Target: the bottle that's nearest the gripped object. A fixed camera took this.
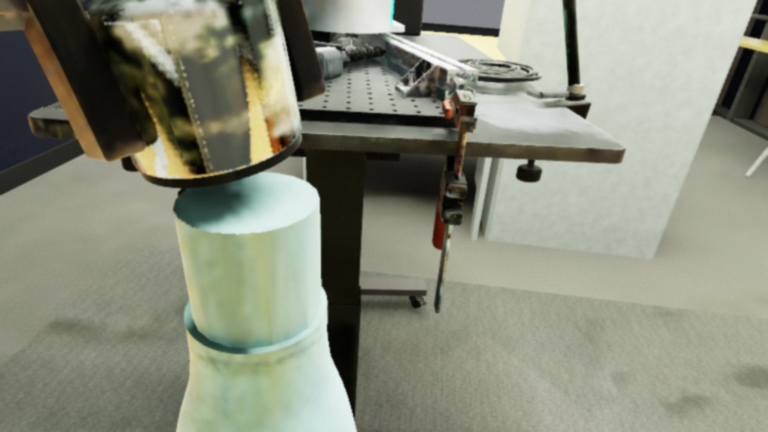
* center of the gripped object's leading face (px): (224, 150)
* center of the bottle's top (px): (248, 197)
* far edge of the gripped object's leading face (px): (222, 125)
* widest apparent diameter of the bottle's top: 147 px
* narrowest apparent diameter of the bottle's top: 61 px
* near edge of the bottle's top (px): (253, 232)
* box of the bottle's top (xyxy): [173, 170, 320, 233]
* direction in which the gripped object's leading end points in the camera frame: [0.11, 0.84, 0.54]
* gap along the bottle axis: 8.8 mm
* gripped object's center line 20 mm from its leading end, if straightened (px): (215, 60)
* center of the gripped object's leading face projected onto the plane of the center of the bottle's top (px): (227, 185)
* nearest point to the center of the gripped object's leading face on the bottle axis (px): (245, 161)
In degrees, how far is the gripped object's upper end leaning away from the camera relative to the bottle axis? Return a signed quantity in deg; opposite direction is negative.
-2
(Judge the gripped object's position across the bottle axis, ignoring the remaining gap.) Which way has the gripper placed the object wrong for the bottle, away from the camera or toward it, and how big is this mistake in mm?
Away from the camera, 7.8 mm.
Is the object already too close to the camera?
No
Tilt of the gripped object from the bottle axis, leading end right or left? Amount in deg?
11° right
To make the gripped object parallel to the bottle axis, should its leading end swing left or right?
left
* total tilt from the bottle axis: 11°
